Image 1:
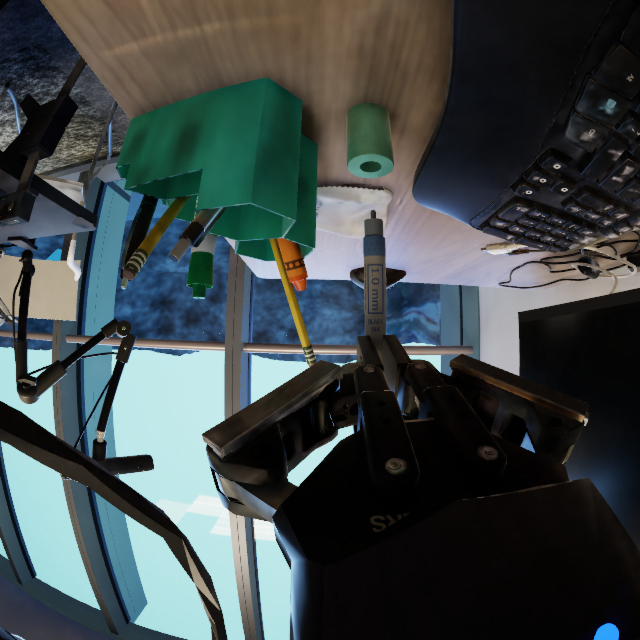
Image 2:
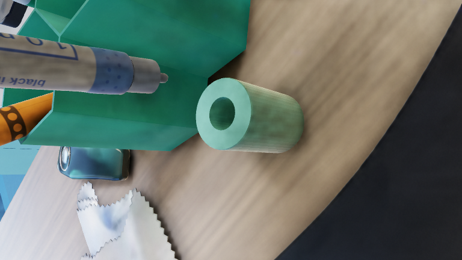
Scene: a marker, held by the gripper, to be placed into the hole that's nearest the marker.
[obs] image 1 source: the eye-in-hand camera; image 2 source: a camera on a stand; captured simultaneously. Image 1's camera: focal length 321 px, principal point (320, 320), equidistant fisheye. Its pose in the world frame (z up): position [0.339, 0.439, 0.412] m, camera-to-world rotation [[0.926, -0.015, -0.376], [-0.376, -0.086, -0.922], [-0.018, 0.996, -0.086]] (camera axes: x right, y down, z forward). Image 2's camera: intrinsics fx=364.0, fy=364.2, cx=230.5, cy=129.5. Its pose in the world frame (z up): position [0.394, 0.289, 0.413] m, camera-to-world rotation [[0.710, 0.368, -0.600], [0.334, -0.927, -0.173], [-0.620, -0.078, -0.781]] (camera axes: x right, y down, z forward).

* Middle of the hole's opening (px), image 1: (370, 166)
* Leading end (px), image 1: (373, 209)
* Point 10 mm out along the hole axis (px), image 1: (371, 180)
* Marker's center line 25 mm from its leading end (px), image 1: (374, 253)
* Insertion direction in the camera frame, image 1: [0.02, -1.00, 0.09]
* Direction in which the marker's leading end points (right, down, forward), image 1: [0.00, -1.00, -0.02]
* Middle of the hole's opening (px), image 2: (221, 113)
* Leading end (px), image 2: (167, 78)
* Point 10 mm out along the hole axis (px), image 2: (204, 110)
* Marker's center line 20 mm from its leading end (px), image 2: (109, 72)
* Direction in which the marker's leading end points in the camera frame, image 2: [0.67, -0.02, 0.74]
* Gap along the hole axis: 34 mm
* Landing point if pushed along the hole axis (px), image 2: (233, 94)
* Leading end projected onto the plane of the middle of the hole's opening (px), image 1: (370, 159)

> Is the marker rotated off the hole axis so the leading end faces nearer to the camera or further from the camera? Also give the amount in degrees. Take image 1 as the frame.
6 degrees nearer

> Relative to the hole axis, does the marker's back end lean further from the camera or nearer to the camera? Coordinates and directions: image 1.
Further

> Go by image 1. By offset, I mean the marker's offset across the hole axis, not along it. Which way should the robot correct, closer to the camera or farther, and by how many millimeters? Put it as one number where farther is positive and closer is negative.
+9 mm

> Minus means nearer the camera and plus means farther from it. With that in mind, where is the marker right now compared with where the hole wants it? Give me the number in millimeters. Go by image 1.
-9 mm
